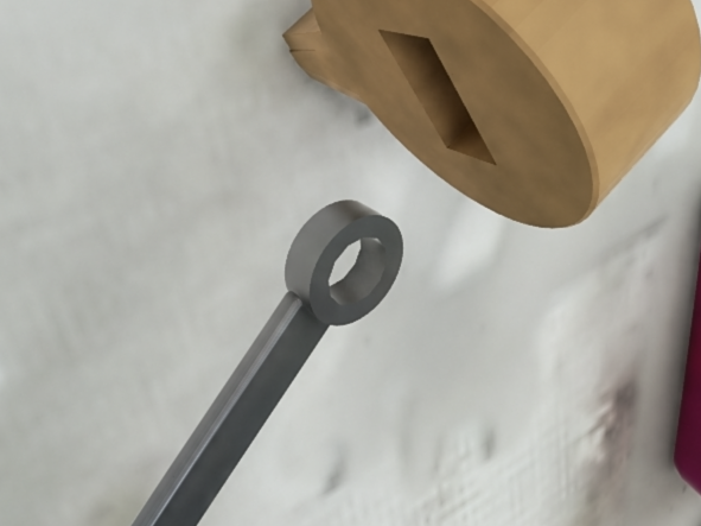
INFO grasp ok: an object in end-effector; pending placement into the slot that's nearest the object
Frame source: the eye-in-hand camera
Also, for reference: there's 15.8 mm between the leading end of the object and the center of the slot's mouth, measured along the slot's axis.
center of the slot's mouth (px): (438, 98)
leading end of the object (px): (378, 212)
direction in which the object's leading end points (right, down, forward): [0.55, -0.84, 0.03]
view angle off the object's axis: 86 degrees
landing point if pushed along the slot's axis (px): (450, 139)

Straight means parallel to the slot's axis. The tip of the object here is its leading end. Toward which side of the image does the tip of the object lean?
Left

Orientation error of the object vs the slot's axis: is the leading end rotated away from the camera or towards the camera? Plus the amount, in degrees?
9 degrees towards

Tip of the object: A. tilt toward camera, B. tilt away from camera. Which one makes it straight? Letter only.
B

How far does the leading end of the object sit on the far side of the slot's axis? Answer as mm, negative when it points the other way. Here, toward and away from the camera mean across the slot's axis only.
7.6

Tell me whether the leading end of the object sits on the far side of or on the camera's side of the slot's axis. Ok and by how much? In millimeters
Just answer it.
7.6 mm to the far side

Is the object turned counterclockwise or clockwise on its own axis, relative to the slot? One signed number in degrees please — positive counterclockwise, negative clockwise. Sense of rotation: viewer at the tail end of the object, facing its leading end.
-11

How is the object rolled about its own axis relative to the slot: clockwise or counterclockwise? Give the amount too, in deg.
11 degrees clockwise
